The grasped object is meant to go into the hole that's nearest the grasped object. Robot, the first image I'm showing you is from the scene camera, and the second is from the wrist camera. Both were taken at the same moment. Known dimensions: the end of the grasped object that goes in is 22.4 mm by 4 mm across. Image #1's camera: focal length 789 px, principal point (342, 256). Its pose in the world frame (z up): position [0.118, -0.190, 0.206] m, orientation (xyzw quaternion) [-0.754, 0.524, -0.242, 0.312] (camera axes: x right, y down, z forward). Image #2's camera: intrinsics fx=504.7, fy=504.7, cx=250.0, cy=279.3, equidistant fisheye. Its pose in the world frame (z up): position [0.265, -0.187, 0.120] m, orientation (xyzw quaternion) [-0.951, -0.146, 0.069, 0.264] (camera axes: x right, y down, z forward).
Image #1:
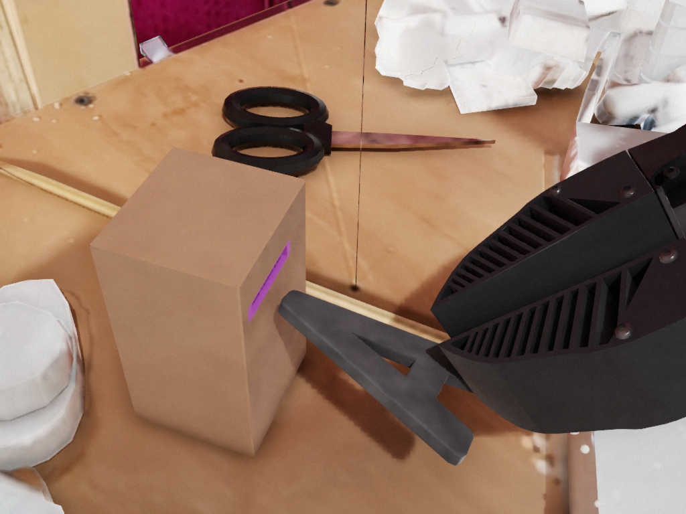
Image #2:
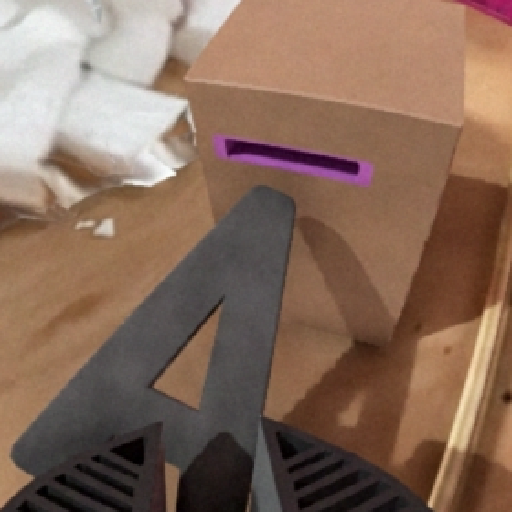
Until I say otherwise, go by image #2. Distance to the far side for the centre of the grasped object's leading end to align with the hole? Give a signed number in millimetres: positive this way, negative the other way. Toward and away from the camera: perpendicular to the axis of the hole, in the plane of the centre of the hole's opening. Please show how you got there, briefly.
Image #2: leading end at (276, 194), hole at (290, 159)
Image #1: leading end at (283, 299), hole at (270, 279)
Let g be the gap along the axis, d the offset away from image #2's camera, and s the offset to the right in image #2
s ≈ 0.0 mm
In image #2 it looks 6.4 mm out along the axis: 0.73 g + 0.68 d = 6.4
In image #1 it looks 4.0 mm across the axis (down is positive): 0.84 d - 0.55 s = 4.0
Solving: g = 4.3 mm, d = 4.8 mm
So: -4.8

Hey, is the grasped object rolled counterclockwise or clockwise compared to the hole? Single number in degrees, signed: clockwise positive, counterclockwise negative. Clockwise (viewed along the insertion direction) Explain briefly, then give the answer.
Across its leading end, its midline runs from (254, 184) to (298, 204)
Matched to the hole, that would run from (255, 187) to (298, 201)
So it's rolled about 15° clockwise
So: 15

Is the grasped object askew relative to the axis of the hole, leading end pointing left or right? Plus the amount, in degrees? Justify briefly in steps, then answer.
Leading end at (276, 194)
30 mm back along its center line: (195, 356)
If it were straight, that would be at (214, 353)
The difference has a component of 17.1 px left
At about 6.88 px/mm, that's 17.1 / 6.88 = 2.5 mm
Its rear end leans asin(2.5 / 30) = 5° that way, so its leading end points right
So: right, 5°

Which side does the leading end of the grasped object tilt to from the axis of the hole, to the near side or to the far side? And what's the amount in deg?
near side, 14°
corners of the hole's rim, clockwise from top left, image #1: (286, 244), (287, 257), (252, 317), (251, 304)
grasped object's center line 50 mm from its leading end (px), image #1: (452, 398)
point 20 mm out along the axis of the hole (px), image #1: (342, 300)
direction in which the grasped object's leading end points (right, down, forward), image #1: [-0.86, -0.49, 0.17]
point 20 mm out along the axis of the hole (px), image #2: (252, 254)
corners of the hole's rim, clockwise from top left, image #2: (224, 137), (360, 162), (357, 182), (227, 157)
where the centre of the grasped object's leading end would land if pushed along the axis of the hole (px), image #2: (283, 176)
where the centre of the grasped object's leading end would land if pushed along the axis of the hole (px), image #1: (268, 295)
